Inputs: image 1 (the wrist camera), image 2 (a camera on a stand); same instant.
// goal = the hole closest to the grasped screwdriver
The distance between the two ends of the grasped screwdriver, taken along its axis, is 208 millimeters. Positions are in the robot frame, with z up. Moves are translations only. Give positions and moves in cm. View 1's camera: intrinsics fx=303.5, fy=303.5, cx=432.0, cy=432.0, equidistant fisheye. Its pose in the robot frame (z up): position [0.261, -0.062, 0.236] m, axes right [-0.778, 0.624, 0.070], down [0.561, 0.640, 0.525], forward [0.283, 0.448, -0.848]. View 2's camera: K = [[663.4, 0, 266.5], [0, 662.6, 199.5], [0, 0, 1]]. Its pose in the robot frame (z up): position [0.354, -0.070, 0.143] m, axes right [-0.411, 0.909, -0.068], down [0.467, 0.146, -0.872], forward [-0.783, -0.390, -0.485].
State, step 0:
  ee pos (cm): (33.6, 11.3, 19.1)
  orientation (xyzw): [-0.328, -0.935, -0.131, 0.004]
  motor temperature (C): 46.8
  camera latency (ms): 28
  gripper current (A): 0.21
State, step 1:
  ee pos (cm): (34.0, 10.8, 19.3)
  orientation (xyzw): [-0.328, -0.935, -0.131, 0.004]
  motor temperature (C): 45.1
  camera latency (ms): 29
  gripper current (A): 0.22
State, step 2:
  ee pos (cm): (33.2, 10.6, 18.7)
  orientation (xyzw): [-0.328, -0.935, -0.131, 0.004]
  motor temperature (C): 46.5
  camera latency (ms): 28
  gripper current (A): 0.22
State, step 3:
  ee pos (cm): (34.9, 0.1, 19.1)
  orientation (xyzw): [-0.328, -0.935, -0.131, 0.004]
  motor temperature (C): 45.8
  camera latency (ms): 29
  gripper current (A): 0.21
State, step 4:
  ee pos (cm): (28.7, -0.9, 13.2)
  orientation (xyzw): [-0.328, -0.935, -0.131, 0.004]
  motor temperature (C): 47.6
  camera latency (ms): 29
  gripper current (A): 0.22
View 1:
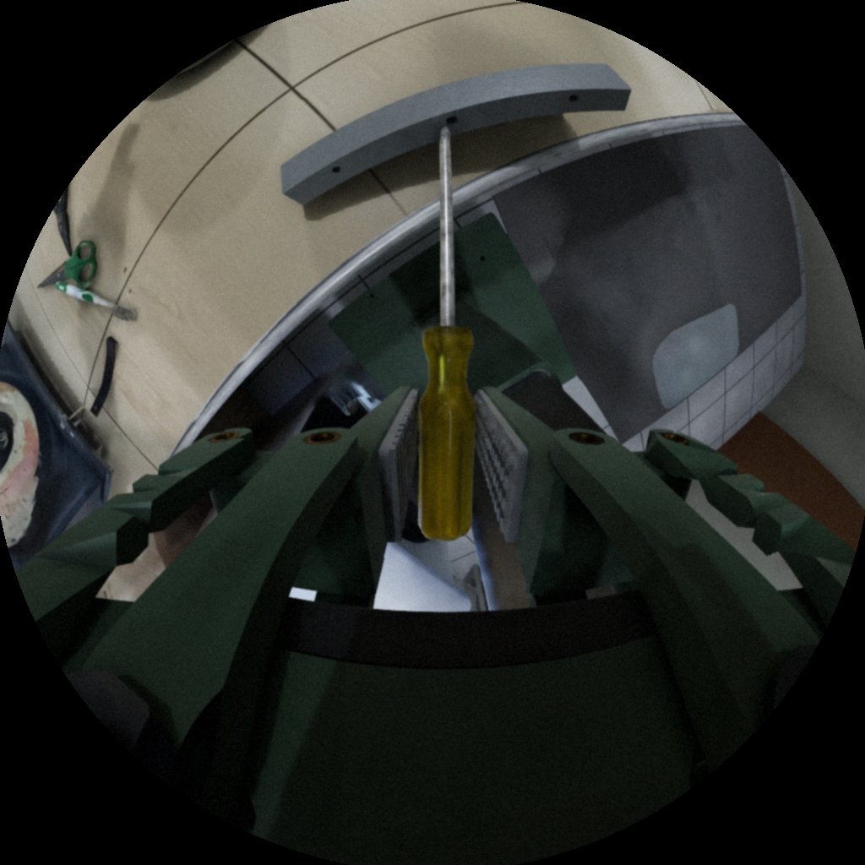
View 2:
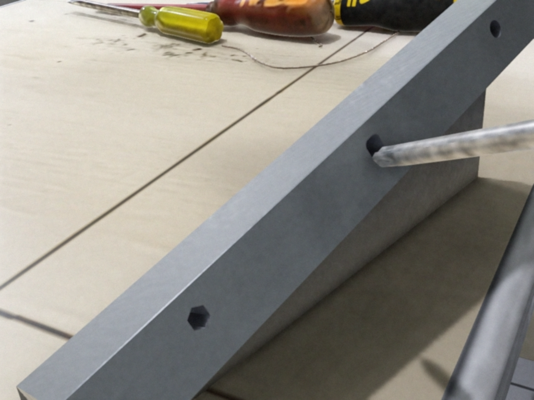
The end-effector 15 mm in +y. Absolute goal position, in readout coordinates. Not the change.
(28.7, 0.6, 13.2)

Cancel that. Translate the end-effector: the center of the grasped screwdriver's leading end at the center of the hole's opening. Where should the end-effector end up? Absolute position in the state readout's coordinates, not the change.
(28.2, -1.0, 13.3)
